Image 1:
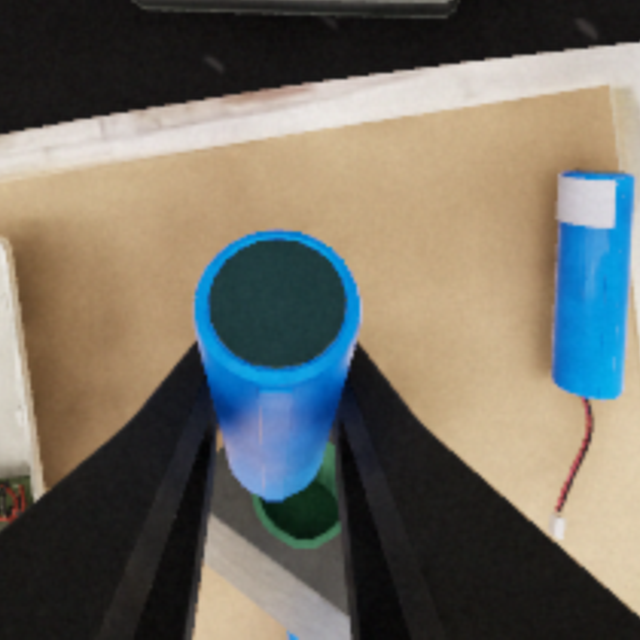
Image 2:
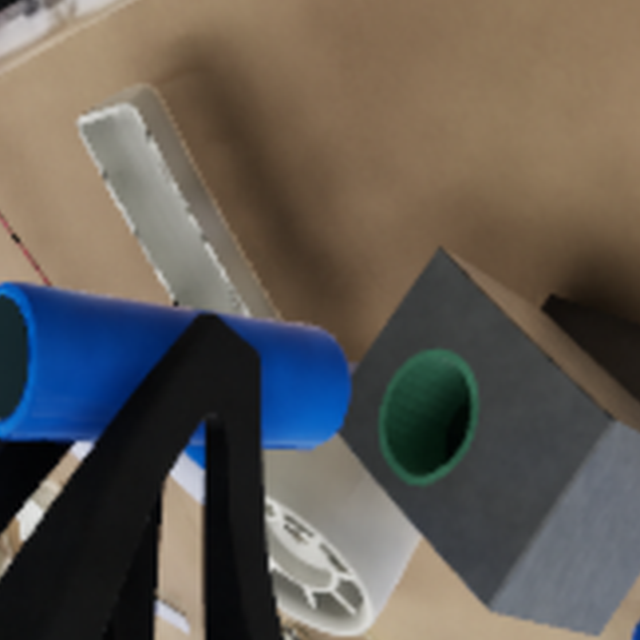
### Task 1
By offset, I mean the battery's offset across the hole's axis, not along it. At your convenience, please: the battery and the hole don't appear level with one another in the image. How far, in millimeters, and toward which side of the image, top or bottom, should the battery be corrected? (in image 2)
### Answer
Toward the top, 4.0 mm
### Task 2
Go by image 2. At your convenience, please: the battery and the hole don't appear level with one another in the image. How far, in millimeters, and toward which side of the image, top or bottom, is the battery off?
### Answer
Toward the bottom, 4.0 mm
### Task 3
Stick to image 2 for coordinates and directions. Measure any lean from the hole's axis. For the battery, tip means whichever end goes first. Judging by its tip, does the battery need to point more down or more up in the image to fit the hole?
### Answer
down
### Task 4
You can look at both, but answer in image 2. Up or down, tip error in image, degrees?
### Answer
Up 13°
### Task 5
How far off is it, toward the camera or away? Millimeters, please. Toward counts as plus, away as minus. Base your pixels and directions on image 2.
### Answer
-6.9 mm
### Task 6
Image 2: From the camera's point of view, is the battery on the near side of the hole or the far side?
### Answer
The far side.
